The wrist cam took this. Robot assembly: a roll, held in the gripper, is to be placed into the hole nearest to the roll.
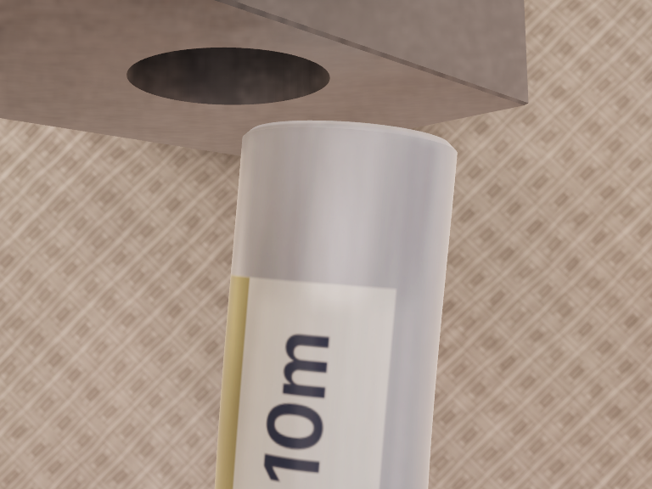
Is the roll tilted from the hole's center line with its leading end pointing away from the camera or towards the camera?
Towards
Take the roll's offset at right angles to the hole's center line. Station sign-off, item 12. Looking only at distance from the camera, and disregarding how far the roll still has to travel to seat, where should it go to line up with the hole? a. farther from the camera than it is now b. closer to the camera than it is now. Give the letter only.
a
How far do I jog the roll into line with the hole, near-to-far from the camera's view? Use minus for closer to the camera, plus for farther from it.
+14.3 mm
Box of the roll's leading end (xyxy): [243, 117, 457, 156]
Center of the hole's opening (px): (229, 79)
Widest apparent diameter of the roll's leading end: 215 px
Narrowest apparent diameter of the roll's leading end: 36 px
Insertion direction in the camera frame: [-0.02, -1.00, 0.07]
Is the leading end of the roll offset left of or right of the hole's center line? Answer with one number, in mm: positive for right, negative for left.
22.0
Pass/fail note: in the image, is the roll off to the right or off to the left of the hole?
Off to the right
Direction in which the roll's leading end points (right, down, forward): [0.08, -1.00, 0.03]
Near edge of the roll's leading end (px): (359, 119)
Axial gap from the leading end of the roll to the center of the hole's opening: 15.1 mm
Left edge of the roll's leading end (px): (242, 130)
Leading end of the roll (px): (350, 139)
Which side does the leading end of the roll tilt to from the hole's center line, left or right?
Right
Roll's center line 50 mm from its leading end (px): (328, 423)
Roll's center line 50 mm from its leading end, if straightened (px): (357, 426)
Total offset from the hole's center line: 26.3 mm
